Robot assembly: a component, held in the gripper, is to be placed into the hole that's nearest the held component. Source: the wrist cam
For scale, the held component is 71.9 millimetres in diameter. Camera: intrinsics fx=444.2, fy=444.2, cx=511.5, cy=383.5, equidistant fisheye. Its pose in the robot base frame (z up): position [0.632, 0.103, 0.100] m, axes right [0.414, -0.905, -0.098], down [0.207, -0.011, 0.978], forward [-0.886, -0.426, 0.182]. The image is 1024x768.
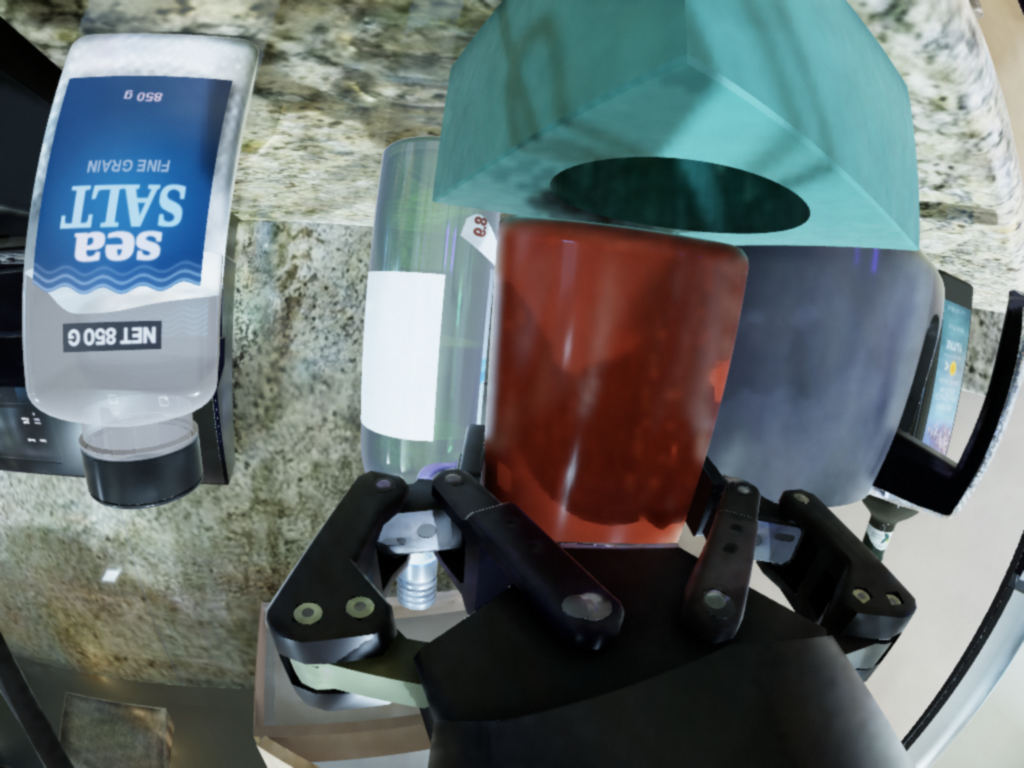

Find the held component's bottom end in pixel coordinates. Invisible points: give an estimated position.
(625, 227)
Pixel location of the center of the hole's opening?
(679, 203)
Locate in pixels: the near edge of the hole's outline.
(692, 159)
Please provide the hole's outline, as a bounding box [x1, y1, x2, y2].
[549, 157, 810, 233]
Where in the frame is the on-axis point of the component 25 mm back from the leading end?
(615, 311)
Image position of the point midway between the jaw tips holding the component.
(579, 446)
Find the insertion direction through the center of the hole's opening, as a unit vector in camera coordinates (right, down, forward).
[0.10, -0.98, -0.18]
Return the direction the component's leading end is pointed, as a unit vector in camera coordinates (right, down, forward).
[0.07, -0.93, -0.36]
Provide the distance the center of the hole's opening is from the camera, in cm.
12.9 cm
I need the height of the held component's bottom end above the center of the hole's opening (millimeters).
8
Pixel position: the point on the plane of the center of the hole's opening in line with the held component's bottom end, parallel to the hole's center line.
(627, 200)
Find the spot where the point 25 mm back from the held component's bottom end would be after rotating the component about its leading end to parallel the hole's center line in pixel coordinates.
(616, 313)
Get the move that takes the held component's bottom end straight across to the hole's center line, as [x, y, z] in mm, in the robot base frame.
[12.2, -9.0, 0.0]
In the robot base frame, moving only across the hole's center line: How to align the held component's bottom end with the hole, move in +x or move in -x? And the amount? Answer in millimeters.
12 mm +x
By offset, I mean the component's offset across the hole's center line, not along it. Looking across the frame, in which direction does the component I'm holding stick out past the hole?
To the left.
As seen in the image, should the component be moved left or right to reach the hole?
Right
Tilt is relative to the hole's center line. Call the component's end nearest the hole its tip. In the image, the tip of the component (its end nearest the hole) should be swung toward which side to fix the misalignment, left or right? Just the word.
left
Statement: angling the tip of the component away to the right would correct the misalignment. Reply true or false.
false
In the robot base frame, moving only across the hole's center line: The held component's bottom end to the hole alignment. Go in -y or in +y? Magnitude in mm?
9 mm -y
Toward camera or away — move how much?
3 mm toward the camera.
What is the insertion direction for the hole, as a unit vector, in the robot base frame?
[0.00, 0.00, -1.00]
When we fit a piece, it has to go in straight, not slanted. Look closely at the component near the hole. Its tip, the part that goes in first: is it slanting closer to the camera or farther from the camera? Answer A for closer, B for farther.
A
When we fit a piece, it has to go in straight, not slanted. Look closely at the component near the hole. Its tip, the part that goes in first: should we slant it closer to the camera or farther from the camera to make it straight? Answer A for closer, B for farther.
B
